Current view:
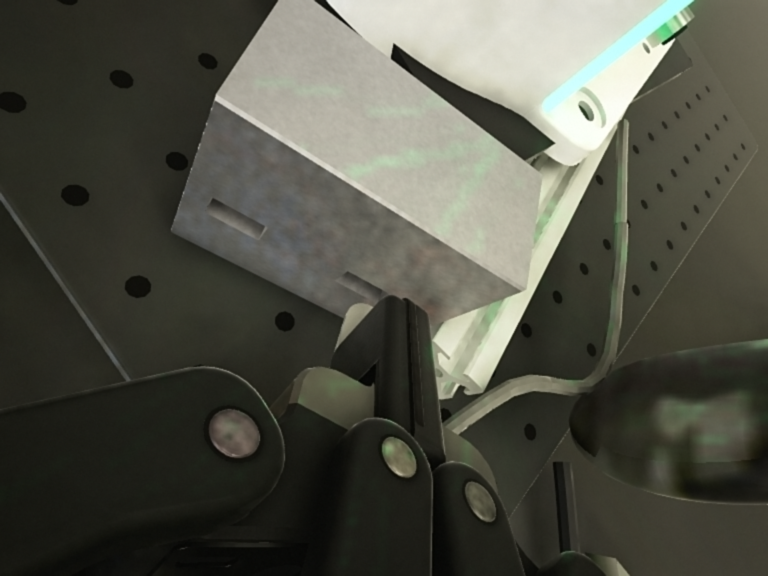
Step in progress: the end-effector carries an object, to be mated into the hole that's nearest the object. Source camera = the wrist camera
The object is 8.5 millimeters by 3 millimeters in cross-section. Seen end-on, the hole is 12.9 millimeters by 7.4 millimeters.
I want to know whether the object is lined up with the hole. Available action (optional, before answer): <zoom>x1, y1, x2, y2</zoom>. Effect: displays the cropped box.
<zoom>330, 250, 450, 370</zoom>
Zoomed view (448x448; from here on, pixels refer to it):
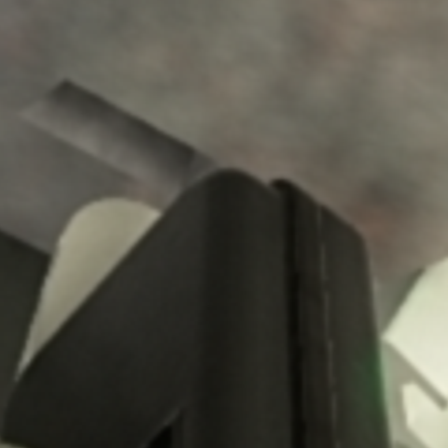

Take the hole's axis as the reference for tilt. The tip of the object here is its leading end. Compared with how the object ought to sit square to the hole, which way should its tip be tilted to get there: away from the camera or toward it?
Toward it

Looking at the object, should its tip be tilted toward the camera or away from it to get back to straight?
toward

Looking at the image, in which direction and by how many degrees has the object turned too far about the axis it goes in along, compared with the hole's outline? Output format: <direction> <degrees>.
counterclockwise 14.6

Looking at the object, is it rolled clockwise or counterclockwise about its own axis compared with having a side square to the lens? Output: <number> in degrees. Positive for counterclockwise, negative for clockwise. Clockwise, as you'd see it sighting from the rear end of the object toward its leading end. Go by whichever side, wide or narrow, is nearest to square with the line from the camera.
-8.7

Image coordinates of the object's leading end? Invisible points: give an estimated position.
[136, 216]

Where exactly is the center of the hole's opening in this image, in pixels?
[125, 142]

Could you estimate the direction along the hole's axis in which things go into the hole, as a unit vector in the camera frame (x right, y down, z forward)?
[0.26, -0.84, 0.47]

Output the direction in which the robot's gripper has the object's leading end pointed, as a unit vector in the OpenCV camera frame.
[0.19, -0.78, 0.60]

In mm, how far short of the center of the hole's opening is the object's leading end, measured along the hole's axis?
5 mm

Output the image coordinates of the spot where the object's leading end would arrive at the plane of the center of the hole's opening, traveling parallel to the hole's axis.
[156, 153]
